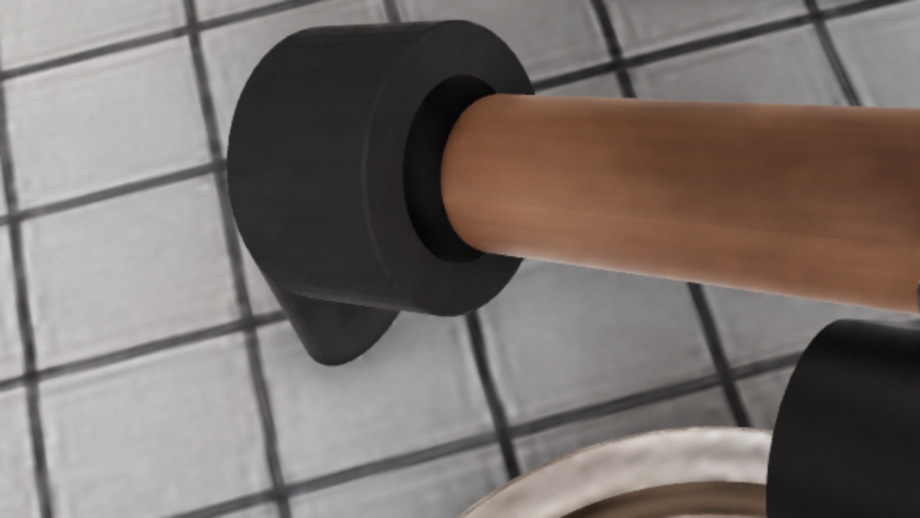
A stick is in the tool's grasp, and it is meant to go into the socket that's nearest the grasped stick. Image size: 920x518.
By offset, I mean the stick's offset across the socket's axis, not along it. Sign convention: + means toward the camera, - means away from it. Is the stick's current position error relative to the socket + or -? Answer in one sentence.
The error is -.
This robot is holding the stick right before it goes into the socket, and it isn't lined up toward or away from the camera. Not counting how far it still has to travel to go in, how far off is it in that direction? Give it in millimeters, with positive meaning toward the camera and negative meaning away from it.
-4.7 mm
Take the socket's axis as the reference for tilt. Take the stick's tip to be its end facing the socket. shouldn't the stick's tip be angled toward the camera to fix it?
yes
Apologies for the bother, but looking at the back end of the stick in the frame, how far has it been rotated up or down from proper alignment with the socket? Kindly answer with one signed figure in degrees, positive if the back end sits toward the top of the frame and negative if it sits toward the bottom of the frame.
-2°
